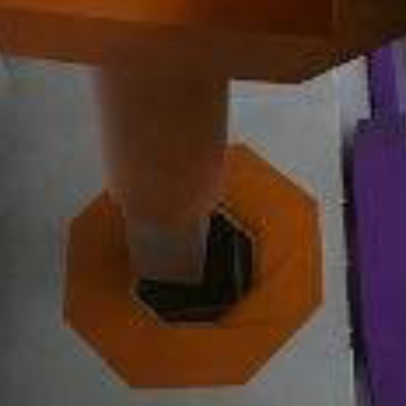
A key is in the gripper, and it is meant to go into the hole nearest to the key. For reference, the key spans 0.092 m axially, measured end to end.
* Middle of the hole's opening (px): (190, 263)
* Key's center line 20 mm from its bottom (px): (167, 184)
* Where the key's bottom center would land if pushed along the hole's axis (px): (177, 267)
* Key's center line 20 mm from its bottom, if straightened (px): (117, 199)
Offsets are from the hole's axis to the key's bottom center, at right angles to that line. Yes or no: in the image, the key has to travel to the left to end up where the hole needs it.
No
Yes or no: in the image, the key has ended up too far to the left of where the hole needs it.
Yes
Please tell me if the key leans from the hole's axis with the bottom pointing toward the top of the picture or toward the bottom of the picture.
Down
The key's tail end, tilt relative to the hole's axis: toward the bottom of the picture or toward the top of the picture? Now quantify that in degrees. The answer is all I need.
4.5° up
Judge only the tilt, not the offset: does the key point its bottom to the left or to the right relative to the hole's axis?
Left
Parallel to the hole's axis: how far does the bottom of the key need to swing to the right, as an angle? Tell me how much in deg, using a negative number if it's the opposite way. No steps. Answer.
15.1
